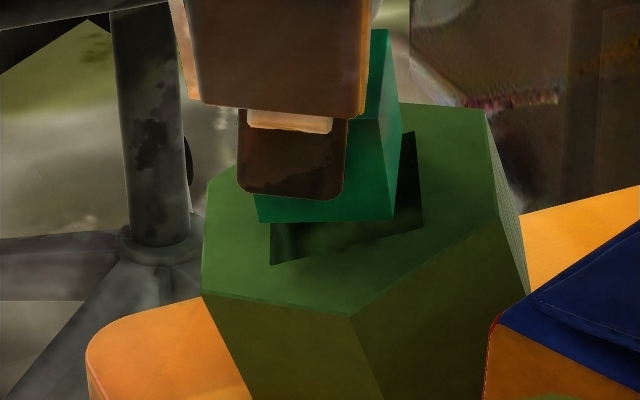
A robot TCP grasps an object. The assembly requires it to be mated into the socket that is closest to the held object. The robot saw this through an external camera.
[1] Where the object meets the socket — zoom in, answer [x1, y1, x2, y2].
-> [200, 30, 490, 320]
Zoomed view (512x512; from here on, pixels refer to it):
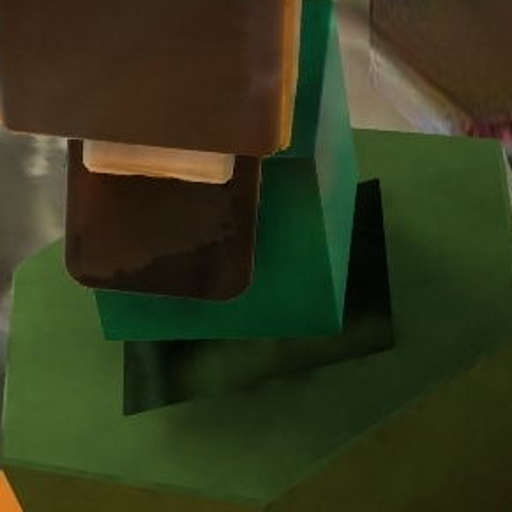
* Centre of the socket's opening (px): x=254, y=294
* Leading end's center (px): x=233, y=257
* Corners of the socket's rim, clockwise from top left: x=126, y=244, x=379, y=177, x=395, y=348, x=122, y=417
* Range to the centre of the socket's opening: 36.5 cm
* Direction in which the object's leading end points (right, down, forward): [0.14, 0.71, 0.69]
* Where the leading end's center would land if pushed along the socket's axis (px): x=249, y=295
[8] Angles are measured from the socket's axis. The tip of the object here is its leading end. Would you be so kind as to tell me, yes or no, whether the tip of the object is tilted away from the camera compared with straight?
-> Yes
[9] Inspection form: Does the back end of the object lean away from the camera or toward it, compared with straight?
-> The back end leans 7° toward the camera.
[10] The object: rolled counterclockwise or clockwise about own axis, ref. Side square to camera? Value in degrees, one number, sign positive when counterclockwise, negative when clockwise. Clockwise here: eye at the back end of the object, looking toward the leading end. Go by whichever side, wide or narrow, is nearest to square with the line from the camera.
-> -13
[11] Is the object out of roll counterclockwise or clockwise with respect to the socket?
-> Clockwise
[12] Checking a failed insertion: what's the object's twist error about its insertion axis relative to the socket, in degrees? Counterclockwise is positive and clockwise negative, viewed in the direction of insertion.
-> -8°
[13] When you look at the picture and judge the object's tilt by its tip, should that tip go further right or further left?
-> The tip should go further right.
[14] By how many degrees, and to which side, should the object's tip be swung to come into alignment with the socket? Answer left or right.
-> 9 degrees, right
